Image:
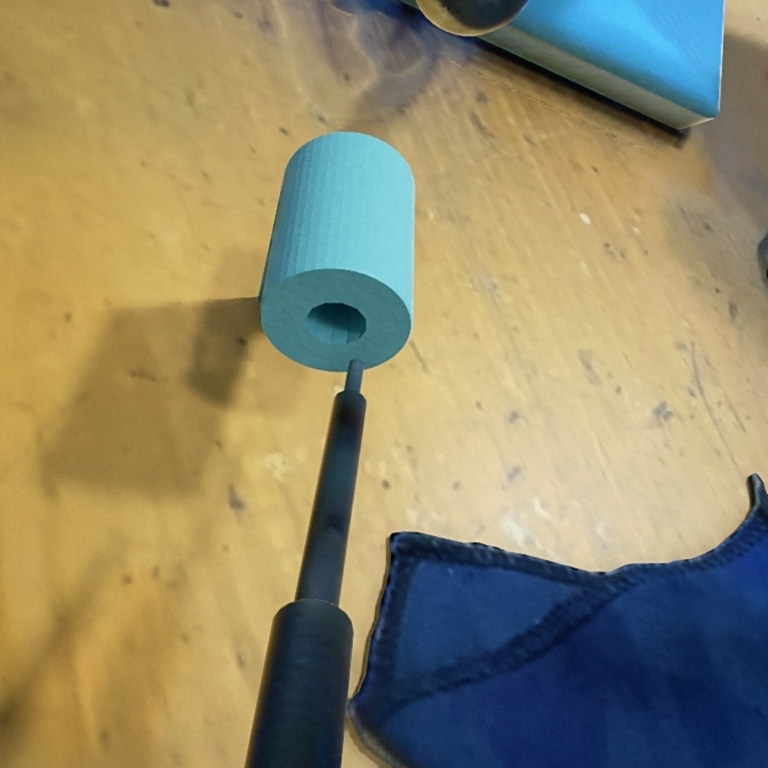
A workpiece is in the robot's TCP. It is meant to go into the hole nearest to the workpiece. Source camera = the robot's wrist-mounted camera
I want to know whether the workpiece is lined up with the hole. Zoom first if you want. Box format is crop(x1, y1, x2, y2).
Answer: crop(170, 250, 520, 600)
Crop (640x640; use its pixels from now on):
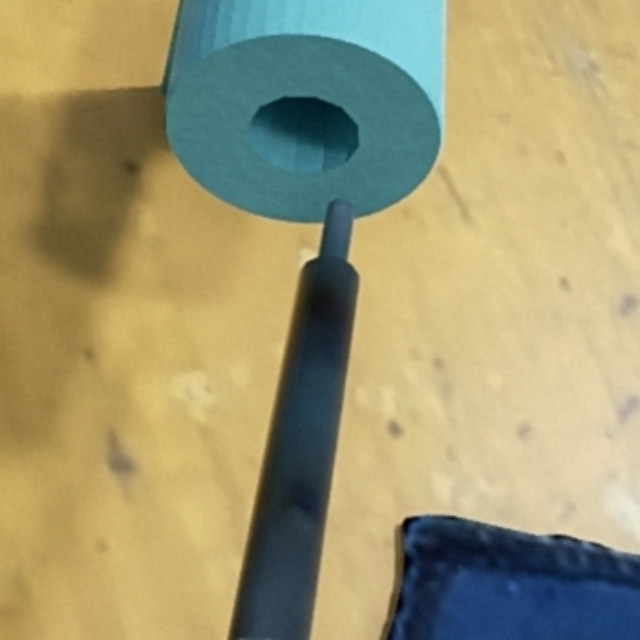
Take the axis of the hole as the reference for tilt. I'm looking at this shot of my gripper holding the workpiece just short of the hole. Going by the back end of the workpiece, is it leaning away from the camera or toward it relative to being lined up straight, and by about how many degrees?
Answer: Toward the camera, 14°
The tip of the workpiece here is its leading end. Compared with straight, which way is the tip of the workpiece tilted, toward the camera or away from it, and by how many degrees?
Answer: Away from the camera, 14°
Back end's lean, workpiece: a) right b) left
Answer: b
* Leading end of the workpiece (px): [340, 210]
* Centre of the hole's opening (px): [303, 135]
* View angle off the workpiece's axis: 35 degrees
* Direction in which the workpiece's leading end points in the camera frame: [0.06, -0.59, 0.81]
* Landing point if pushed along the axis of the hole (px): [345, 138]
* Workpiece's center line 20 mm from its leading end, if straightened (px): [325, 422]
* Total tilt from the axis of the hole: 14 degrees
